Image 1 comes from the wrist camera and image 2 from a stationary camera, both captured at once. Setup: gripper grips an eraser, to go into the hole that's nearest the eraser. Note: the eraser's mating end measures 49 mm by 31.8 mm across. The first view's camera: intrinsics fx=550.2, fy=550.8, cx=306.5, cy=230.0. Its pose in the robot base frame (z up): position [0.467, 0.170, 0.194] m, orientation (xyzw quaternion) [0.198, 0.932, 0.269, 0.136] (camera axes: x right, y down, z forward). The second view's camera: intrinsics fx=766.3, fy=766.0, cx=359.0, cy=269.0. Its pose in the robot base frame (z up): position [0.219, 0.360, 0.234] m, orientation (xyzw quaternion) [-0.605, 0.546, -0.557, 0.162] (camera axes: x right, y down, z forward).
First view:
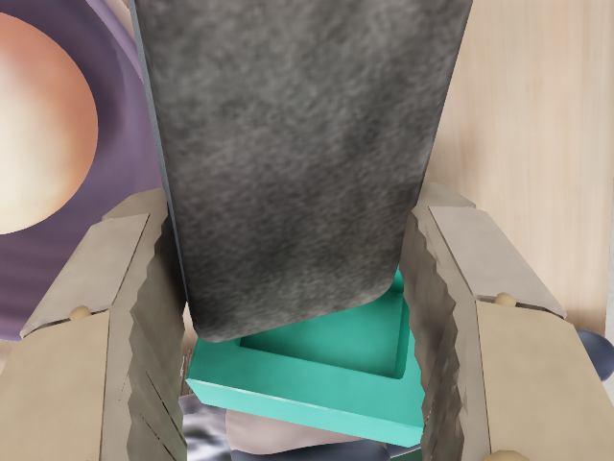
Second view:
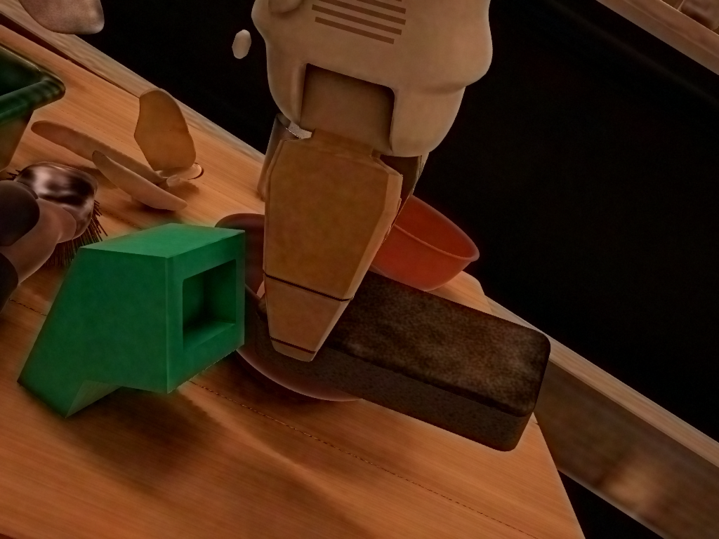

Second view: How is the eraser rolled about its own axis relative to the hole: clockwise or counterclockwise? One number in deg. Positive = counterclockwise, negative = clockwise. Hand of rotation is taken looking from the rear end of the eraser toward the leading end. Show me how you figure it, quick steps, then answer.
Across its leading end, its midline runs from (252, 328) to (292, 269)
Matched to the hole, that would run from (255, 309) to (289, 287)
So it's rolled about 29° counterclockwise
Answer: +29
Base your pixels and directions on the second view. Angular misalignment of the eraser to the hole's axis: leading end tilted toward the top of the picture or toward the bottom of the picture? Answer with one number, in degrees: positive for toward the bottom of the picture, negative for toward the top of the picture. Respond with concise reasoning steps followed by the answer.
Leading end at (273, 297)
50 mm back along its center line: (371, 334)
If it were straight, that would be at (374, 310)
The difference has a component of 24.4 px toward the bottom of the picture
At about 2.2 px/mm, that's 24.4 / 2.2 = 11.1 mm
Its rear end leans asin(11.1 / 50) = 13° that way, so its leading end points toward the top of the picture
Answer: -13
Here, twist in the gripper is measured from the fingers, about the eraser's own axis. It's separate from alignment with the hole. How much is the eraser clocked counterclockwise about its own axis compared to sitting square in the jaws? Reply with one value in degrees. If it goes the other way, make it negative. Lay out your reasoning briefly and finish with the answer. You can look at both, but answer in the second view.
Across its leading end, its midline runs from (252, 328) to (292, 269)
Square in the fingers, that would run from (253, 318) to (291, 279)
So it's rolled about 17° counterclockwise
Answer: +17
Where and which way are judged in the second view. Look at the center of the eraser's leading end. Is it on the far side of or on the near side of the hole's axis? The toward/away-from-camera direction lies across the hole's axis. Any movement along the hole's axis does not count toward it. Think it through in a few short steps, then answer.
The second view: leading end at (273, 297), hole at (211, 303)
The first view: leading end at (279, 275), hole at (327, 308)
Let g be the gap along the axis, d the offset away from the second view's camera, and s the offset downward in the second view
s ≈ -6.4 mm
In the second view it looks 28.1 mm out along the axis: 0.89 g + 0.46 d = 28.1
In the first view it looks -14.5 mm across the axis (right is positive): -0.98 d + 0.2 s = -14.5
Solving: g = 24.6 mm, d = 13.5 mm
Answer: far side
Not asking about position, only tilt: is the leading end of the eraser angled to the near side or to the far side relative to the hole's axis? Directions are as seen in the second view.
near side
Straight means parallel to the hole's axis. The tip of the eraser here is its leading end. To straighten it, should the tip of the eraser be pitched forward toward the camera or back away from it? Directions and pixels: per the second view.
The tip should be pitched back away from the camera.
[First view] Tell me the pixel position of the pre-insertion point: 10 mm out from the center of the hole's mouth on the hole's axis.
(330, 297)
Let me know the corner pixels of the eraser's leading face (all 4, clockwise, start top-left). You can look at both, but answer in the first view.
(185, 248), (335, 215), (378, 303), (210, 348)
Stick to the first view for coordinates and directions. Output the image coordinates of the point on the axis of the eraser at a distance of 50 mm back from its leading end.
(283, 121)
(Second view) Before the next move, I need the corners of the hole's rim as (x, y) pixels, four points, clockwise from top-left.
(182, 280), (236, 258), (235, 323), (183, 354)
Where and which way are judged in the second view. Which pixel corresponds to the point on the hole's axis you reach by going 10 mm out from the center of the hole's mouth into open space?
(230, 306)
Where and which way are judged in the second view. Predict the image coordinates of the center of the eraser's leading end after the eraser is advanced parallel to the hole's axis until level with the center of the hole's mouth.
(226, 291)
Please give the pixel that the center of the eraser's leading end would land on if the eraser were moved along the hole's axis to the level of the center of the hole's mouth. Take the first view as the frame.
(278, 305)
